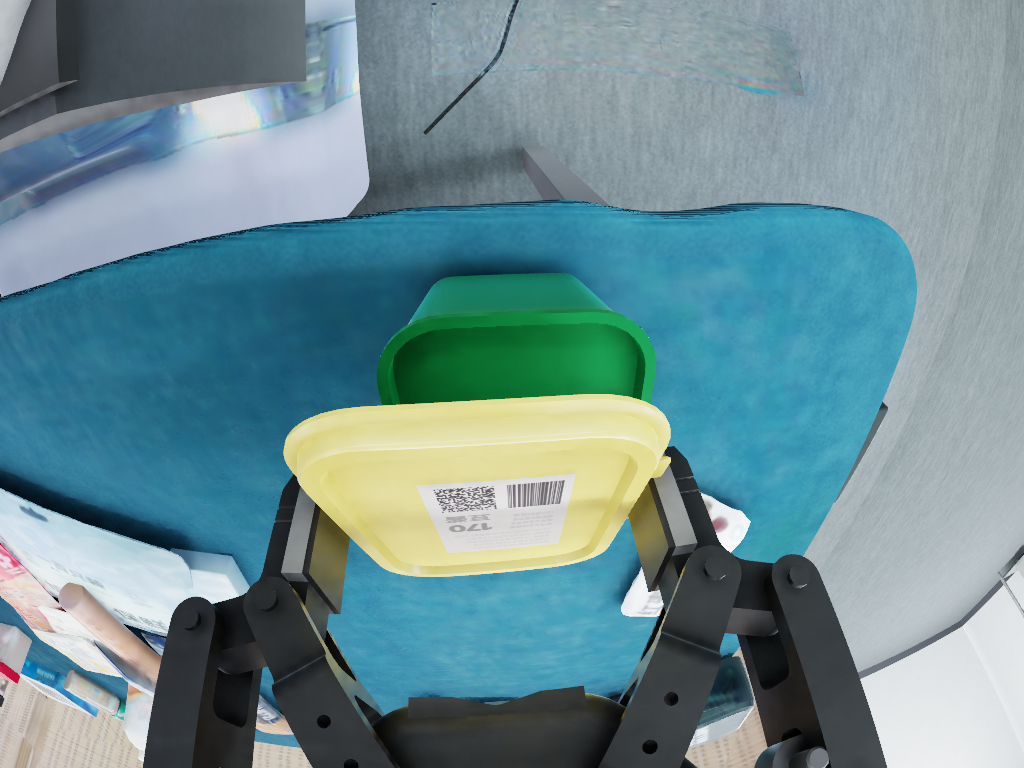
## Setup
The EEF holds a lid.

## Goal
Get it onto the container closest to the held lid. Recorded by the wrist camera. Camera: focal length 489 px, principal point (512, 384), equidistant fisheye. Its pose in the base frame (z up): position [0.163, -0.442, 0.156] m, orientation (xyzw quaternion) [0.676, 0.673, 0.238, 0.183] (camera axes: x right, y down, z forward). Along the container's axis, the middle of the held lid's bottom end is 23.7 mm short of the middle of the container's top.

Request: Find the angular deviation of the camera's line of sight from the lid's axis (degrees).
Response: 69
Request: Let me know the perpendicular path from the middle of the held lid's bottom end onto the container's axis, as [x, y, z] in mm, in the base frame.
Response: [5.8, 10.9, 0.0]
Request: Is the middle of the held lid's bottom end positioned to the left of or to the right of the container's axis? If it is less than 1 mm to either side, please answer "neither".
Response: left
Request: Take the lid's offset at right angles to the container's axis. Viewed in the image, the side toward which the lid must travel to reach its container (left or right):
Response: Right
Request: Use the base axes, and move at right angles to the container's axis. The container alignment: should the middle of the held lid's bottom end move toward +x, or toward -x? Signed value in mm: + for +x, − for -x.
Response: +5.8
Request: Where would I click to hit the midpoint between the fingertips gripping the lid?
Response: (482, 457)
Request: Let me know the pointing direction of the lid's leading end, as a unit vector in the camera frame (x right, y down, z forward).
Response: [-0.08, -0.81, 0.58]
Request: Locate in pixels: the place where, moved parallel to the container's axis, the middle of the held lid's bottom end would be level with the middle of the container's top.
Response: (484, 444)
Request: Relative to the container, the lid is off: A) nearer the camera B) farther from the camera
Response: A
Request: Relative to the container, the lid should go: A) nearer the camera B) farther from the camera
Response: B
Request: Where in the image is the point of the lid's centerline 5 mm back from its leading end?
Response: (489, 527)
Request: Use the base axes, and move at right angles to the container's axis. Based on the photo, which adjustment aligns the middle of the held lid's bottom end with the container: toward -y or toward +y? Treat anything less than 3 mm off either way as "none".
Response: +y
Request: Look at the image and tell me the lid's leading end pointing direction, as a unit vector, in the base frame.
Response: [-0.34, -0.02, -0.94]
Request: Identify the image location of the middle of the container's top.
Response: (522, 458)
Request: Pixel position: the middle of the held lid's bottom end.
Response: (488, 508)
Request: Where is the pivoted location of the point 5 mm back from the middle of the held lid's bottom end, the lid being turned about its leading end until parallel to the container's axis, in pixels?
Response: (488, 523)
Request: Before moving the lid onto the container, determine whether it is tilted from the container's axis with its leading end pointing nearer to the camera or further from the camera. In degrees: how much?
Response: 20° nearer
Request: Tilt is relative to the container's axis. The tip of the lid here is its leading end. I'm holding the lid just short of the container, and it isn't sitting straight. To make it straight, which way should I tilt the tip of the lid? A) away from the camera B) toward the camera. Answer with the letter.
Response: A
